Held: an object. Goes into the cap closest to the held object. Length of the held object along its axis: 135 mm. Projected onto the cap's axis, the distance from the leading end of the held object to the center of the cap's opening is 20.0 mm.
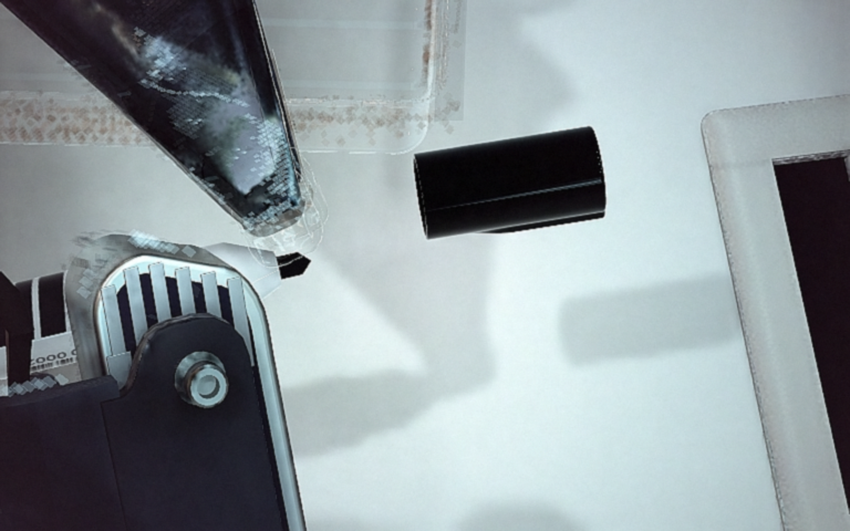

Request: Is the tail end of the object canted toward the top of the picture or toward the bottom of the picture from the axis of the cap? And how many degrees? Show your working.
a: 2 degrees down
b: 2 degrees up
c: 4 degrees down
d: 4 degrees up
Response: Leading end at (311, 260)
30 mm back along its center line: (140, 300)
If it were straight, that would be at (137, 288)
The difference has a component of 12.4 px toward the bottom of the picture
At about 5.86 px/mm, that's 12.4 / 5.86 = 2.1 mm
Its tail end leans asin(2.1 / 30) = 4° that way, so its leading end points toward the top of the picture
Final answer: c
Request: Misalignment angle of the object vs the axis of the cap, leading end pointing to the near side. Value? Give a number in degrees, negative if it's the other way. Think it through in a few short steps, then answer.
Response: If it were straight, the object would be seen about 89° from end-on
It's seen about 85° from end-on
Its tail end leans 89 - 85 = 4° to the near side, so its leading end points to the far side
Final answer: -4
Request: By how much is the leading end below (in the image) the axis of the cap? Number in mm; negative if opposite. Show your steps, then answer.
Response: Leading end at (311, 260), cap at (420, 197)
Gap along the axis ≈ 20.0 mm
Pushed straight in, it lands at (426, 242)
Its miss has a component of 45.7 px toward the bottom of the picture
Scale that way ≈ 5.83 px/mm
Offset = 45.7 / 5.83 = 7.8 mm
Final answer: 7.8
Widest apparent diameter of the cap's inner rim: 79 px
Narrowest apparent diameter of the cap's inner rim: 5 px
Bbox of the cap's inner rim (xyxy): [413, 157, 426, 236]
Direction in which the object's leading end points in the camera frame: [0.97, -0.23, 0.13]
